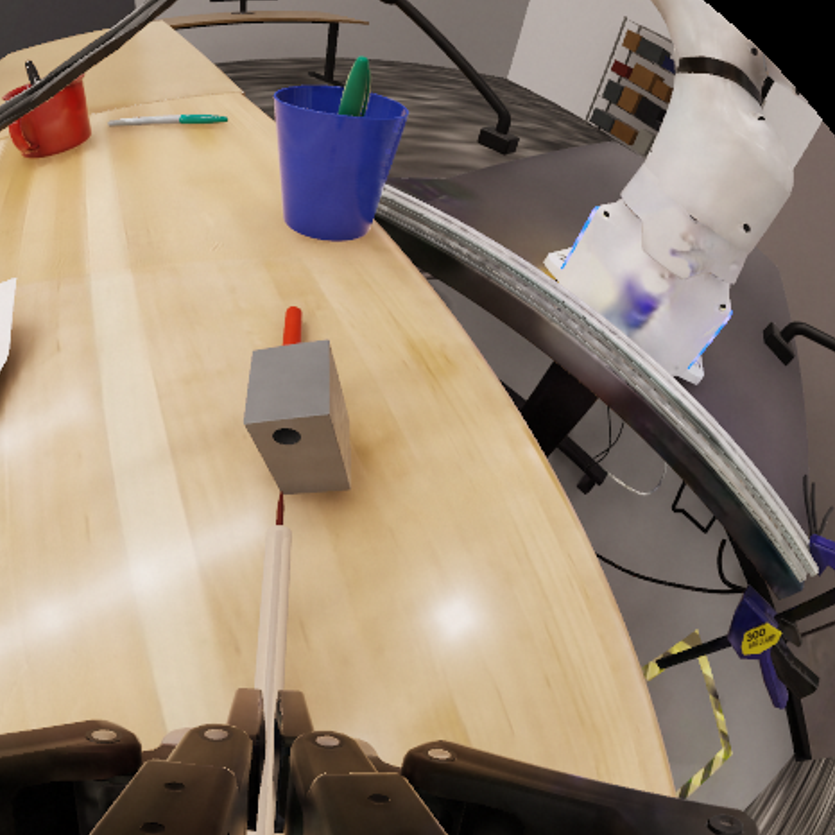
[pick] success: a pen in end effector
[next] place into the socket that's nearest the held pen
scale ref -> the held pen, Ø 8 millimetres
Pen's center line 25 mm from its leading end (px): (277, 557)
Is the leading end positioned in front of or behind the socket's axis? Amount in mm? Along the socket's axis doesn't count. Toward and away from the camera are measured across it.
6.6 mm behind
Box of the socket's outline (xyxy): [272, 428, 301, 444]
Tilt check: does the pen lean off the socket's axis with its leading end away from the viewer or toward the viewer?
Away
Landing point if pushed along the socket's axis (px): (284, 447)
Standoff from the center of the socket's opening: 17.9 mm
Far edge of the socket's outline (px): (286, 444)
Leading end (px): (281, 491)
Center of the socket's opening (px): (286, 436)
